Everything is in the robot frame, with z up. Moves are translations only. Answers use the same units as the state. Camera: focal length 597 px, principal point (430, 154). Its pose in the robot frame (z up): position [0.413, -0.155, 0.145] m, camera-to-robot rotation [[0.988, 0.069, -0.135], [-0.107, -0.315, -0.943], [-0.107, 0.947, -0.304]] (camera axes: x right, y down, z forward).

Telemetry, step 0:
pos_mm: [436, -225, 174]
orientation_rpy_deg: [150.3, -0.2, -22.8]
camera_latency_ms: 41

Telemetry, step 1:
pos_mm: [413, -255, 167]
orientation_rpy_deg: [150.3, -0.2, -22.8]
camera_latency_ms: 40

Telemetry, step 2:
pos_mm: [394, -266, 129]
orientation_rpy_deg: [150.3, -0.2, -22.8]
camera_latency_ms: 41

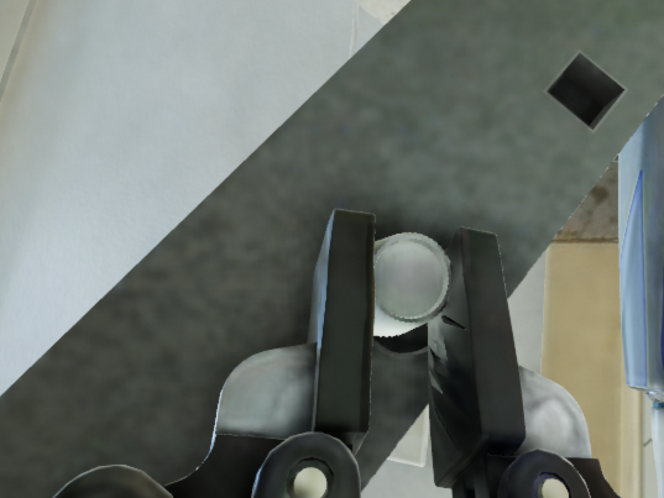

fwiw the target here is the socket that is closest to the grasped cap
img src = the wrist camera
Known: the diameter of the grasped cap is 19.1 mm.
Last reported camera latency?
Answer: 41 ms
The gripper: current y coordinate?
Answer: -266 mm
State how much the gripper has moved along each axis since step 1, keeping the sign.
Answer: [-19, -11, -38]
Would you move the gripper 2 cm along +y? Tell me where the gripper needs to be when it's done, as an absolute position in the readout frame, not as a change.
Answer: [394, -246, 129]
